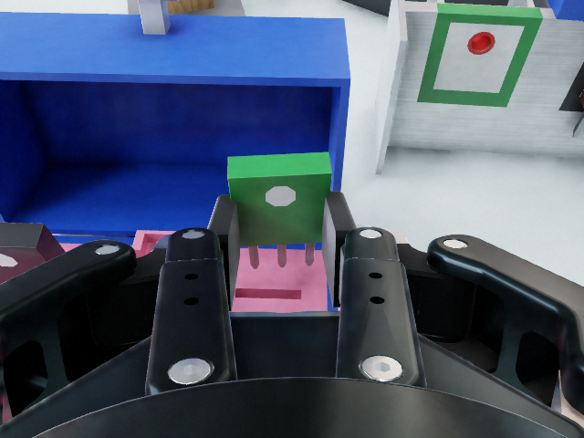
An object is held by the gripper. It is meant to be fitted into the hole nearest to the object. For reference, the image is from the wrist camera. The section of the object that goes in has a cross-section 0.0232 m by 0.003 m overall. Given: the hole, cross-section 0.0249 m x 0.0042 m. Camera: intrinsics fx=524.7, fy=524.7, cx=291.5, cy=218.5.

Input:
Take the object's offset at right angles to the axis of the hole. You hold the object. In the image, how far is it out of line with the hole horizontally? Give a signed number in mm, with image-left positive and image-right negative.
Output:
-5.6 mm

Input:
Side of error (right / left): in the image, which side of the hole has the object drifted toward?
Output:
Right

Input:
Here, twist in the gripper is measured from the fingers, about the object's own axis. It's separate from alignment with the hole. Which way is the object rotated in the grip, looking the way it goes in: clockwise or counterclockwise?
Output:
counterclockwise

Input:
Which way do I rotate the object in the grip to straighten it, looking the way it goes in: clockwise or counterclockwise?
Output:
clockwise

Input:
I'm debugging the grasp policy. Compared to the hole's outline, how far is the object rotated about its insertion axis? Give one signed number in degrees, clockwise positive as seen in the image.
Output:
-5.6°

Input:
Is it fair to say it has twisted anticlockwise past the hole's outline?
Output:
Yes

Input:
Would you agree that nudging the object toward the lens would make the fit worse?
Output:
No

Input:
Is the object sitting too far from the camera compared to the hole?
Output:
Yes
